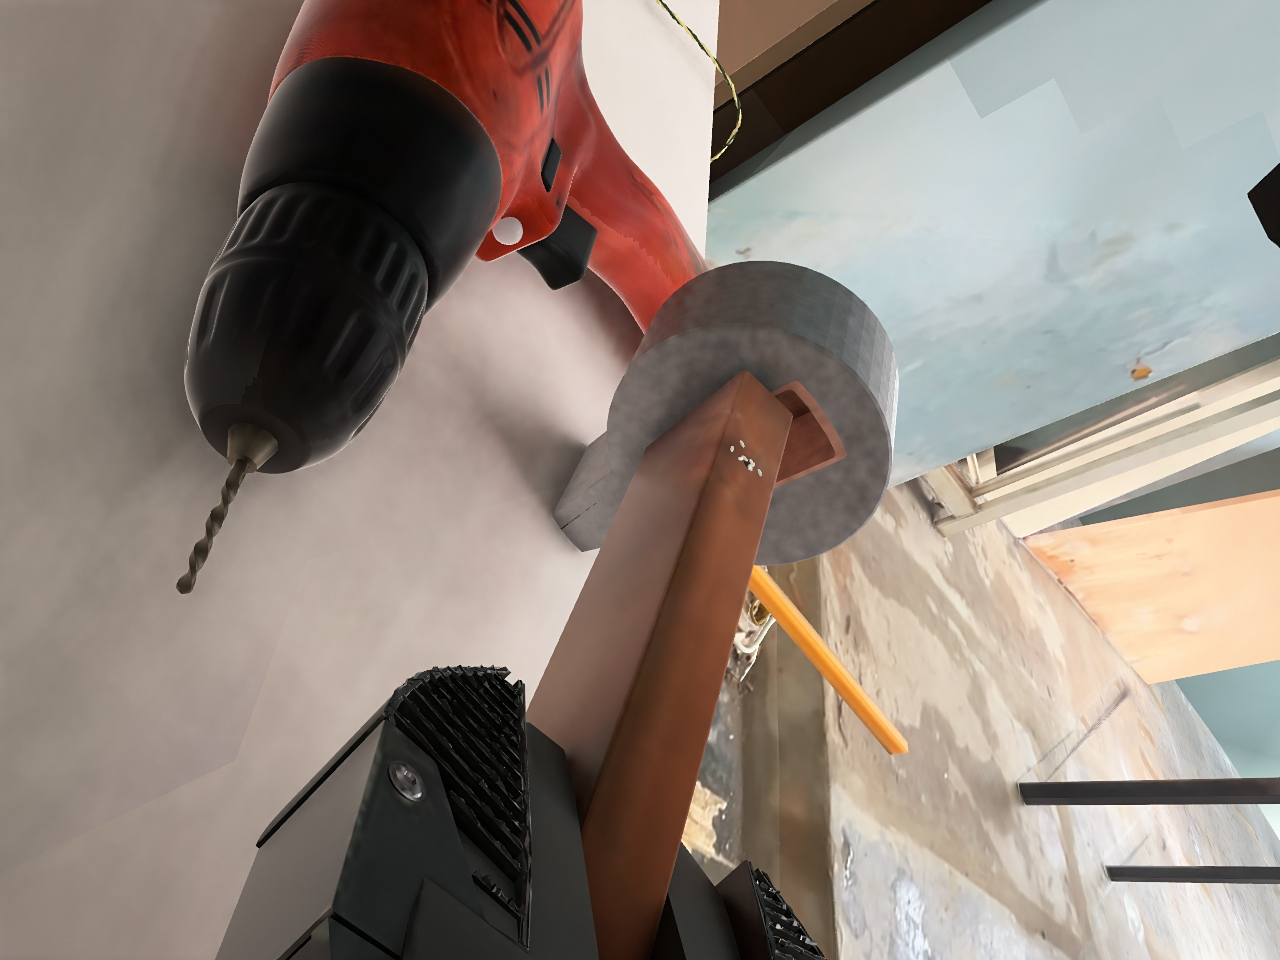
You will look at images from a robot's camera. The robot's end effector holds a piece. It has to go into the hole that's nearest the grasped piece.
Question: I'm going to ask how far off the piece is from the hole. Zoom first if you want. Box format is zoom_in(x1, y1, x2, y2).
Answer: zoom_in(390, 190, 1140, 940)
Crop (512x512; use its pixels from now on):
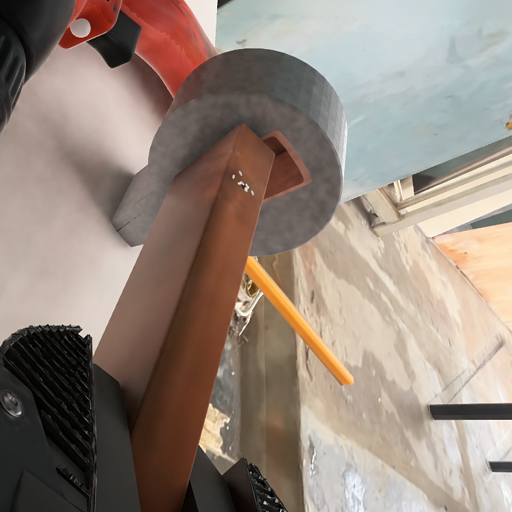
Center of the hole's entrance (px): (242, 180)
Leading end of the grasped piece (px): (223, 166)
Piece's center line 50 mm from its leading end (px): (194, 244)
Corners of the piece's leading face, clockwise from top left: (173, 177), (242, 121), (276, 154), (205, 206)
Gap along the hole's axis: 2.0 mm
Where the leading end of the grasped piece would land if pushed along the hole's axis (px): (224, 163)
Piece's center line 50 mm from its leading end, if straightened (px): (196, 243)

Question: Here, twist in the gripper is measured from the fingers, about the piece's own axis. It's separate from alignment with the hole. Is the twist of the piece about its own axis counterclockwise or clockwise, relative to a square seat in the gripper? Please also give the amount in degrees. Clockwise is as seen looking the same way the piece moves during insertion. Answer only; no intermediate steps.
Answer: Clockwise, 1°

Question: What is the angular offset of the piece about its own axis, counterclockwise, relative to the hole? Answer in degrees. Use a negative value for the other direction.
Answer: 12

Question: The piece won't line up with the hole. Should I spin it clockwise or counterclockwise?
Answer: Spin it 12° clockwise.

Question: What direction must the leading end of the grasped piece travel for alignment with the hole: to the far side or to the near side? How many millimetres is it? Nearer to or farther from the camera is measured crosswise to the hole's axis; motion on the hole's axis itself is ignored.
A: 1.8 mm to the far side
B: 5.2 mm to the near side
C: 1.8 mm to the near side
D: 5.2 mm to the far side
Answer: D

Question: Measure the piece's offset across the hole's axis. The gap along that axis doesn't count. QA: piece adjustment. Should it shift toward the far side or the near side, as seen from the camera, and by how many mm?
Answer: Far side, 5.2 mm

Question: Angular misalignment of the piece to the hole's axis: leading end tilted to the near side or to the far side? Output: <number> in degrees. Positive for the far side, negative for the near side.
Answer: -1

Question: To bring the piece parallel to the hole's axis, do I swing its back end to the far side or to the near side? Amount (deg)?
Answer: Near side, 1°

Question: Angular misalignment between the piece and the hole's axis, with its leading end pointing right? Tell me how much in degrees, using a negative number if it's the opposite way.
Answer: 1

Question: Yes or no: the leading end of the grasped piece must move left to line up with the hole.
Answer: No

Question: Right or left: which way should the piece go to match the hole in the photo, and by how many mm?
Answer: Right, 8.9 mm

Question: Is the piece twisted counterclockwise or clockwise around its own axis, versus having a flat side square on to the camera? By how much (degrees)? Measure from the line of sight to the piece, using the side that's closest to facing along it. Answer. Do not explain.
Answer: Clockwise, 28°
